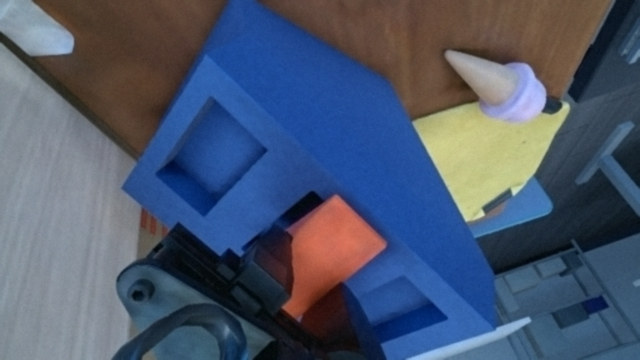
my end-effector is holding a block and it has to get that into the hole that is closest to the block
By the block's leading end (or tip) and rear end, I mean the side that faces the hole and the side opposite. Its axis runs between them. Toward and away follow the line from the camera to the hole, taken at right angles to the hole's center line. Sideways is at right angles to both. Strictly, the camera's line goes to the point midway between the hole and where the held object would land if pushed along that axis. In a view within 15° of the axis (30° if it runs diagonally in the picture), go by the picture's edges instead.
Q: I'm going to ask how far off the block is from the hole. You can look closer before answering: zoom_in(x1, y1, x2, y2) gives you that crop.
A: zoom_in(220, 60, 520, 360)
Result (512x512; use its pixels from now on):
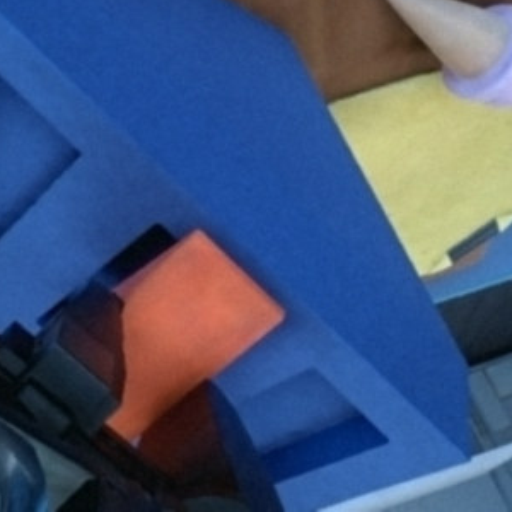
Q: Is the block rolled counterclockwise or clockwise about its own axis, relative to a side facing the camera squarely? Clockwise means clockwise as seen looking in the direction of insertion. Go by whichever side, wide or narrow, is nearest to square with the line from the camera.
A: Clockwise
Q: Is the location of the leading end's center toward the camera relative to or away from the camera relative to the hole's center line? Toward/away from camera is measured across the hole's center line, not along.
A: Toward
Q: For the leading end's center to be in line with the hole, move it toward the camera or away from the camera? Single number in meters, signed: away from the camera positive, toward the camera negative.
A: 0.0108
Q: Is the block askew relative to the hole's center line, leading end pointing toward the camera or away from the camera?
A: Toward
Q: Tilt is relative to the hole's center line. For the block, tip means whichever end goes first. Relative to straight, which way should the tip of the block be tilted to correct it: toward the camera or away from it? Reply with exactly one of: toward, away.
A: away
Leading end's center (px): (168,315)
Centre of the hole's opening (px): (132,314)
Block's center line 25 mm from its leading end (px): (129,393)
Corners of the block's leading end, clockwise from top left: (69,318), (197,226), (289,311), (146,383)
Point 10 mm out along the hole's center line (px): (117,340)
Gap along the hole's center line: 0.0041 m
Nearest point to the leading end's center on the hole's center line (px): (126,324)
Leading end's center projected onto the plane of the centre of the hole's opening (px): (174,304)
